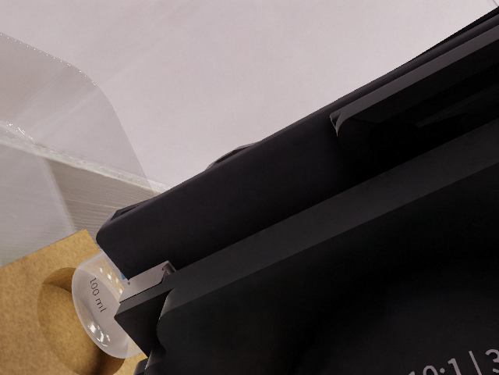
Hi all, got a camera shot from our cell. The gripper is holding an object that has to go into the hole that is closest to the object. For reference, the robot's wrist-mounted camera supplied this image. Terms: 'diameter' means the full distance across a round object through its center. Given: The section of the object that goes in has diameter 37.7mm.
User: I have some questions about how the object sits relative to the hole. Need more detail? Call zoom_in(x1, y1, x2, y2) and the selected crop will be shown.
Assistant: zoom_in(0, 155, 220, 375)
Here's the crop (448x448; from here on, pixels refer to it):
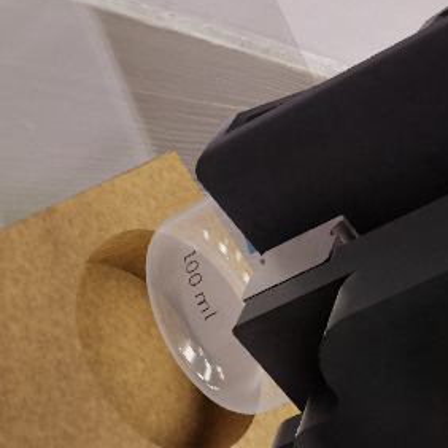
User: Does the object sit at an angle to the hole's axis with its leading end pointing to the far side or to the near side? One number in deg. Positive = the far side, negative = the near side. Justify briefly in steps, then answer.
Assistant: If it were straight, the object would be seen about 53° from end-on
It's seen about 62° from end-on
Its tail end leans 62 - 53 = 9° to the far side, so its leading end points to the near side
Answer: -9
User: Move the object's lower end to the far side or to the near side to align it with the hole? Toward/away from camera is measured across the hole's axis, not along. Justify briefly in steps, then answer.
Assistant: Leading end at (211, 316), hole at (176, 337)
Gap along the axis ≈ 9.9 mm
Pushed straight in, it lands at (170, 341)
Its miss has a component of 7.2 px to the near side
Scale that way ≈ 3.84 px/mm
Offset = 7.2 / 3.84 = 1.9 mm
Answer: Far side
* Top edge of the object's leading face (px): (162, 223)
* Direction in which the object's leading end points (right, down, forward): [-0.86, 0.49, 0.13]
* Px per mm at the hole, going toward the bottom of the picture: 5.6
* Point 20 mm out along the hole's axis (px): (260, 286)
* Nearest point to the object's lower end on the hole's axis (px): (217, 312)
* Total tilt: 8°
